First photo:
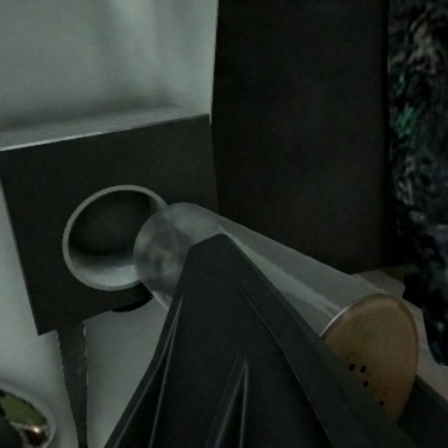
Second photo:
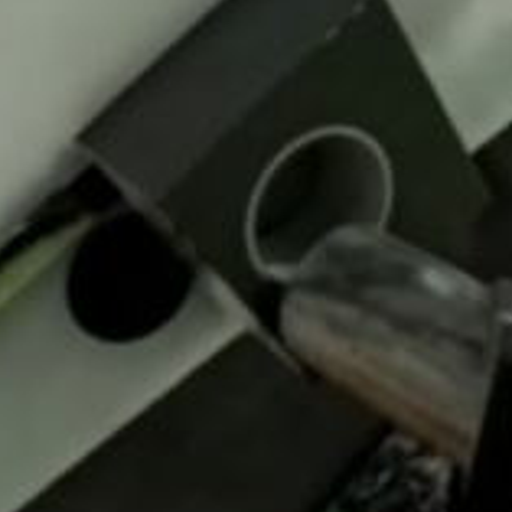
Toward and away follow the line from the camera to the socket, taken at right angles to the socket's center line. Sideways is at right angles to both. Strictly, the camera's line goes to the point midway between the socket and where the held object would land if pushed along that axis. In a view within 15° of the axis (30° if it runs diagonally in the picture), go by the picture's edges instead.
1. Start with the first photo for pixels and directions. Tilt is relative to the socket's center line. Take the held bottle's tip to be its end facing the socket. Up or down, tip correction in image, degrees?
Up 5.1°

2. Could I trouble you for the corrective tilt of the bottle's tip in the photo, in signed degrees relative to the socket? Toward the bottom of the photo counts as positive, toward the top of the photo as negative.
-5.1°

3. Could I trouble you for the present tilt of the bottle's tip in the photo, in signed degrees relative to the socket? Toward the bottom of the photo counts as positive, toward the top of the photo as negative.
+5.1°

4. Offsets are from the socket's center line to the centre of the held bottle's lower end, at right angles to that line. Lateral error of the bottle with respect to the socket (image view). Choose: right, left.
Right

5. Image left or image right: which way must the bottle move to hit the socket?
Image left

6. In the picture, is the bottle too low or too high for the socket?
It's too low in the picture.

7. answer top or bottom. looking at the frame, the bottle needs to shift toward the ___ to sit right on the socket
top

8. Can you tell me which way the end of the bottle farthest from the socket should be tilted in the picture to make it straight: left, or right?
Left
